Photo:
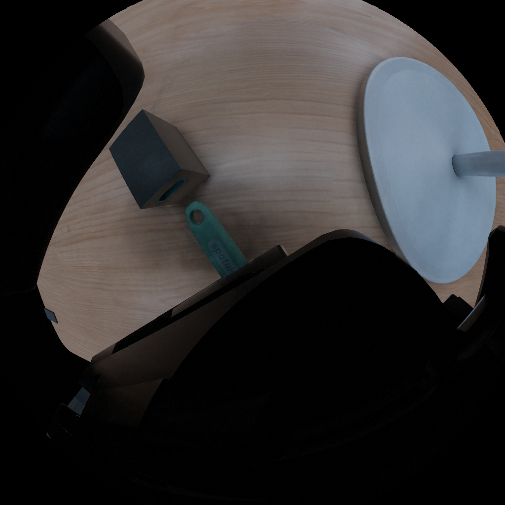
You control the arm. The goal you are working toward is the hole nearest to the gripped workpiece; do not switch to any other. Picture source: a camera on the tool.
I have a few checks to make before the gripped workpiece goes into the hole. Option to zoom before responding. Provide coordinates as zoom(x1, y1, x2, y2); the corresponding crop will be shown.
zoom(140, 150, 260, 270)
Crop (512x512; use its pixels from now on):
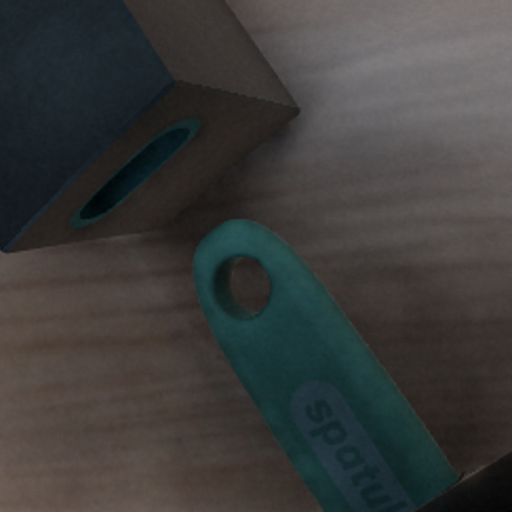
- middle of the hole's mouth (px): (133, 174)
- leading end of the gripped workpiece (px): (213, 229)
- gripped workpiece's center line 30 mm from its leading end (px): (347, 431)
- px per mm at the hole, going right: 8.4
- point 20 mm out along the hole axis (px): (221, 309)
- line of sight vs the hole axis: 71°
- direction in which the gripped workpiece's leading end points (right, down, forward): [-0.54, -0.82, -0.18]
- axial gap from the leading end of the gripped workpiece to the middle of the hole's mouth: 11 mm
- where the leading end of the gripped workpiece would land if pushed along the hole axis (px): (169, 162)
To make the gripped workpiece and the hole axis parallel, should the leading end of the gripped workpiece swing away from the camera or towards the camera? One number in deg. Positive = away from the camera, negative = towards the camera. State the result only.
0
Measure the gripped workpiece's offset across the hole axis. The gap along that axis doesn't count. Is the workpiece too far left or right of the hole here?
right
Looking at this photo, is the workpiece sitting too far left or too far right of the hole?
It's sitting too far right.
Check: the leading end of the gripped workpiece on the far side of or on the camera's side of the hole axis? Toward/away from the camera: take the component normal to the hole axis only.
far side
